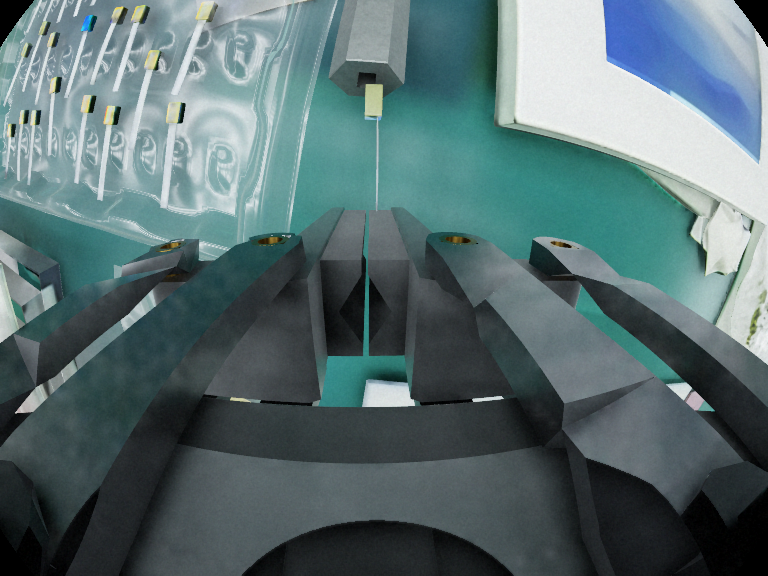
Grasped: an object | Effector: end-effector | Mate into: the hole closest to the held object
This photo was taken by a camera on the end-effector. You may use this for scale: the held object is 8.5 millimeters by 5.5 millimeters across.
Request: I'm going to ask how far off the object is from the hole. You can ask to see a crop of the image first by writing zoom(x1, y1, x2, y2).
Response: zoom(330, 50, 450, 170)
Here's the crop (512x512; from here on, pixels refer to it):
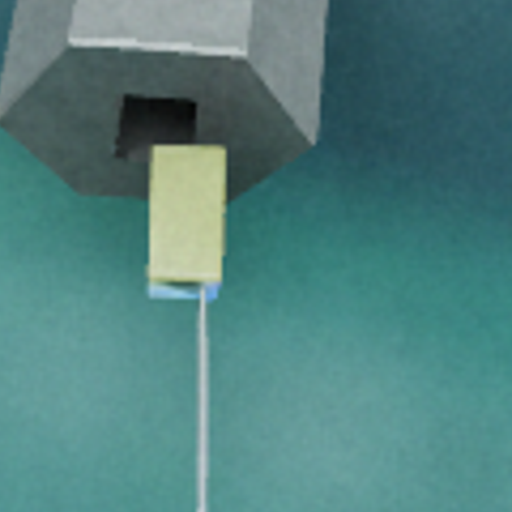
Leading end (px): [187, 156]
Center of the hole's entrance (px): [154, 130]
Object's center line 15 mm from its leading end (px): [182, 334]
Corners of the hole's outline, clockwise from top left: [113, 94], [197, 100], [191, 164], [114, 159]
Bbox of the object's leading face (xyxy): [151, 141, 225, 170]
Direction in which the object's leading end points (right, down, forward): [0.03, -0.93, -0.36]
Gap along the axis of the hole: 1.3 mm
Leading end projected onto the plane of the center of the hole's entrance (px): [188, 143]
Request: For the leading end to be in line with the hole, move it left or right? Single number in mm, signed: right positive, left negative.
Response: -2.8
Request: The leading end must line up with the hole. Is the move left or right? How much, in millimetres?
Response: 2.8 mm left
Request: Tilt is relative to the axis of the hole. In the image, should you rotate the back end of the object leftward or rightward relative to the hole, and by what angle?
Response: Leftward, 5°
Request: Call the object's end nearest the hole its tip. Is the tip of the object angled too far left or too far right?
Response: Too far left
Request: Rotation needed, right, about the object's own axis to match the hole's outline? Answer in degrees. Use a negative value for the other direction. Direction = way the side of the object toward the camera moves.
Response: -1
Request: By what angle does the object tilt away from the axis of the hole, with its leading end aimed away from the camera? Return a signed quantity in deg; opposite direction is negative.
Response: -19
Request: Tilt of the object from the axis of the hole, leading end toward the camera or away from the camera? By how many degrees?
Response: 19 degrees toward
